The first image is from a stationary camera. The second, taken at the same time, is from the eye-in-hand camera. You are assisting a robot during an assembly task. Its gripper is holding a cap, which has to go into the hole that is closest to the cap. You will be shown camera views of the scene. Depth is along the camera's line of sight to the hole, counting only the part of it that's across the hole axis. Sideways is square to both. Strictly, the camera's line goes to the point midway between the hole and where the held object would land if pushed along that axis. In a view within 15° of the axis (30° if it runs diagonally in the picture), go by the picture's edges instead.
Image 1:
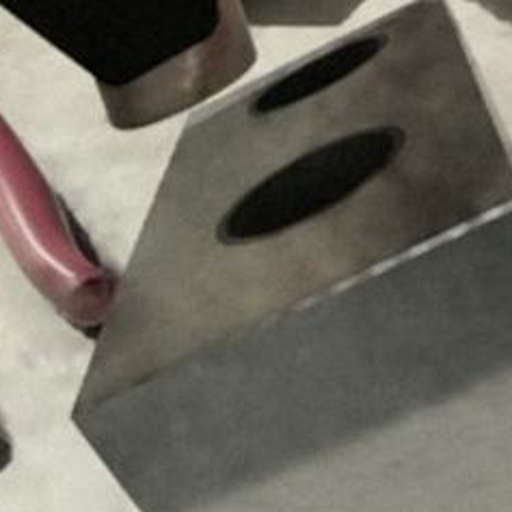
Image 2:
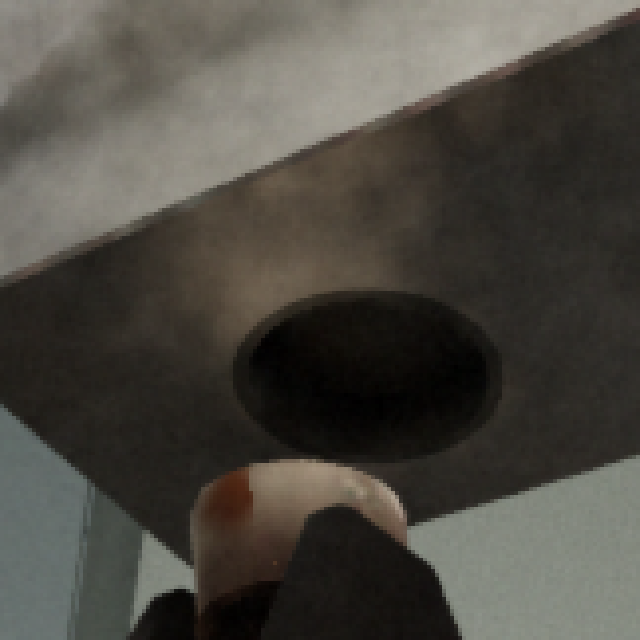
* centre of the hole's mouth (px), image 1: [308, 183]
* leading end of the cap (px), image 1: [186, 92]
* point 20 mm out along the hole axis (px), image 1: [235, 48]
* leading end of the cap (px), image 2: [298, 515]
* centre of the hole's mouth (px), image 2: [369, 382]
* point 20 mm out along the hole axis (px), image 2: [376, 551]
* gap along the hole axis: 19 mm
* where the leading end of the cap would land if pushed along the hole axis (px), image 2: [296, 355]
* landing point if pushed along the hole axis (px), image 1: [258, 219]
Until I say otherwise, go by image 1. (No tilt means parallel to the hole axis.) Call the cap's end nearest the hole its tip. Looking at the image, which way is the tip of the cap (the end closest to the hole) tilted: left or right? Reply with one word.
left
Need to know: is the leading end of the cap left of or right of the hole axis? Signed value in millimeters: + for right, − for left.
-8
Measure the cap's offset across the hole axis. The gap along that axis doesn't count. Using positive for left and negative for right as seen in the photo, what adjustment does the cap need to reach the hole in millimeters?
-8 mm
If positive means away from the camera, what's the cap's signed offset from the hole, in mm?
-2 mm
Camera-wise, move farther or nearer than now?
Farther
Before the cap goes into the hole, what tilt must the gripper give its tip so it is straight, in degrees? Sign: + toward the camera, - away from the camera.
+2°
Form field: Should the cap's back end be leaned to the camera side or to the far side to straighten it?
The back end should be leaned 2° to the far side.
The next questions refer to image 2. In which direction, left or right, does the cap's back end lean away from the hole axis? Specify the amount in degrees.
right, 1°
